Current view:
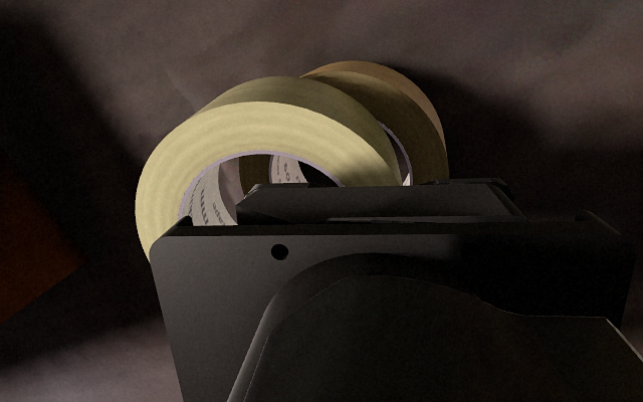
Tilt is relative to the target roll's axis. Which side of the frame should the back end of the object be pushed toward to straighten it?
Left
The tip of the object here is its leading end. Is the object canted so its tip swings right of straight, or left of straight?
Left
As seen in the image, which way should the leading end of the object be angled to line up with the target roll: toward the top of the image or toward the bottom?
bottom
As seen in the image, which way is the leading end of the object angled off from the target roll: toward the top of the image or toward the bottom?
top
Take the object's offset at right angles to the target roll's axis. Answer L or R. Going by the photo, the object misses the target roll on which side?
L
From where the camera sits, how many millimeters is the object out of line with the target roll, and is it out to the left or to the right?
22.9 mm, to the left
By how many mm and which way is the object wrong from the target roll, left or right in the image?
22.9 mm left
